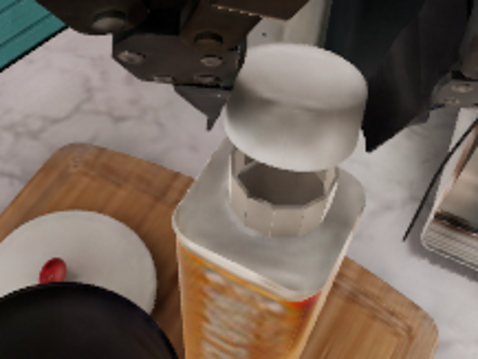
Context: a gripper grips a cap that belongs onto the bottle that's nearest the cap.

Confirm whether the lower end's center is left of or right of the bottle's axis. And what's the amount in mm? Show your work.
Lower end at [290, 130], bottle at [284, 164]
Gap along the axis ≈ 17.0 mm
Pushed straight on, it lands at [284, 163]
Its miss has a component of 0.2 px left
Scale that way ≈ 3.01 px/mm
Offset = 0.2 / 3.01 = 0.1 mm
Answer: Left, 0.1 mm
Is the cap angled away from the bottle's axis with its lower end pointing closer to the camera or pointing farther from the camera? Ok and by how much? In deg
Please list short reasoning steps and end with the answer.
If it were straight, the cap would be seen about 41° from end-on
It's seen about 56° from end-on
Its back end leans 56 - 41 = 15° farther from the camera, so its lower end points closer to the camera
Answer: Closer, 15 degrees
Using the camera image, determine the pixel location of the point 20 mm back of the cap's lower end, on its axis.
[300, 75]
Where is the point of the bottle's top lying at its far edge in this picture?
[292, 123]
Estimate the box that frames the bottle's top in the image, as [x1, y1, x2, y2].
[230, 123, 339, 209]
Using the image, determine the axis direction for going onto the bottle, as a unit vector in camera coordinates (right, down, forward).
[0.01, 0.49, 0.87]
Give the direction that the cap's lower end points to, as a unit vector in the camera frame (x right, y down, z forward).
[-0.05, 0.69, 0.72]
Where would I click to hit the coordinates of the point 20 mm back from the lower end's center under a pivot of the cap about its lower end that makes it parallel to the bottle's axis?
[298, 85]
